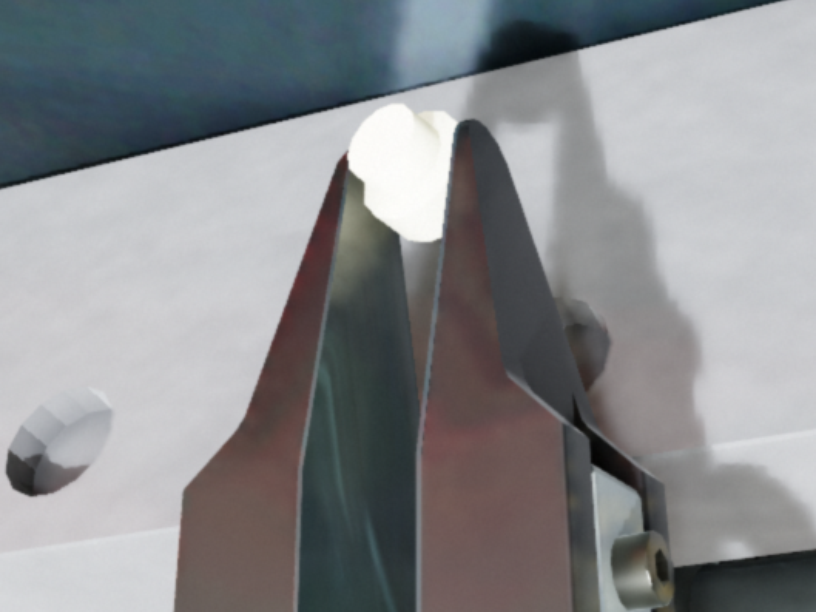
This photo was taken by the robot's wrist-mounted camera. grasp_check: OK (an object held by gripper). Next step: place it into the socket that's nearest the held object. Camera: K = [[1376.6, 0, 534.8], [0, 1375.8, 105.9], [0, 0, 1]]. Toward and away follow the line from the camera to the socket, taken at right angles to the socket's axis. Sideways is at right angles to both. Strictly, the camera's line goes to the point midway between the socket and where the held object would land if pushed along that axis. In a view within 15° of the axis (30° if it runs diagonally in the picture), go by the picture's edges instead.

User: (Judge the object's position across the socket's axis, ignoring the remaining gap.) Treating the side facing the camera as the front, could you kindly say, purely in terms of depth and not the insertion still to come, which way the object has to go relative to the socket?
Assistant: Toward the back

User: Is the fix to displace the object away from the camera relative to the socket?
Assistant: Yes

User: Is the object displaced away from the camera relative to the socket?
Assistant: No

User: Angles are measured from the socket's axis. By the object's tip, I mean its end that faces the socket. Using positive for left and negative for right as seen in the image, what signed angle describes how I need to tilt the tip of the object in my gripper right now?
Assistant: 15°
